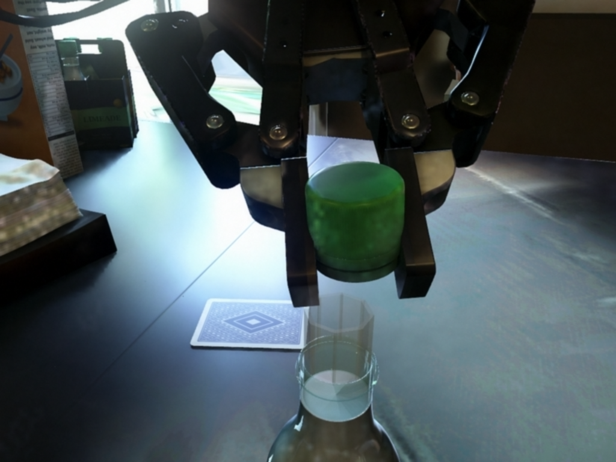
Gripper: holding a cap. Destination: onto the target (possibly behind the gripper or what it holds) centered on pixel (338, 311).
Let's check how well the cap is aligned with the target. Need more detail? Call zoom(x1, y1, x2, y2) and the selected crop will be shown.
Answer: zoom(210, 140, 480, 410)
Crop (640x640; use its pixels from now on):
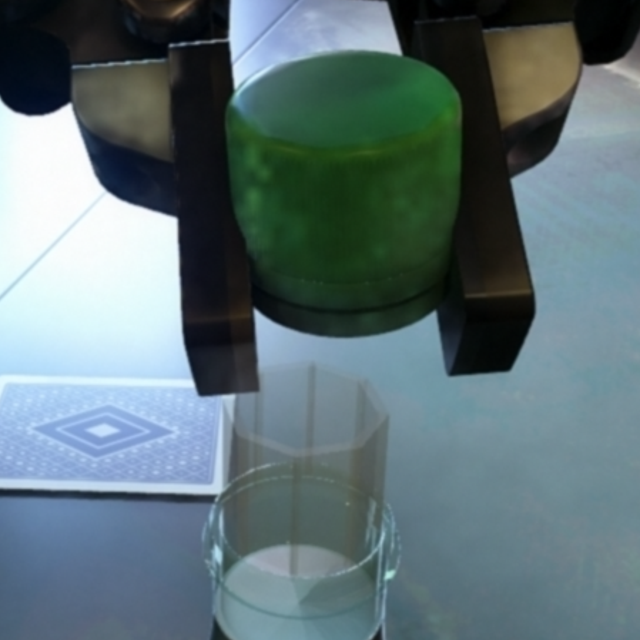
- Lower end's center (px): (346, 272)
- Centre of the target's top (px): (305, 405)
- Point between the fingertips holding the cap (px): (357, 360)
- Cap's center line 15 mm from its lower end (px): (343, 160)
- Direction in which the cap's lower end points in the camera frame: [0.08, 0.84, 0.54]
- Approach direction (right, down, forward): [0.00, 0.90, 0.45]
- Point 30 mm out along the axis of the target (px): (312, 185)
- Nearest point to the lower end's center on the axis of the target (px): (309, 268)
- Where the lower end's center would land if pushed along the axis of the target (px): (340, 409)

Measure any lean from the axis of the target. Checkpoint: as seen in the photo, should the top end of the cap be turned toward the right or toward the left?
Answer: right

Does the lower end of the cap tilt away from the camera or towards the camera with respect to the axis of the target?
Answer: Away
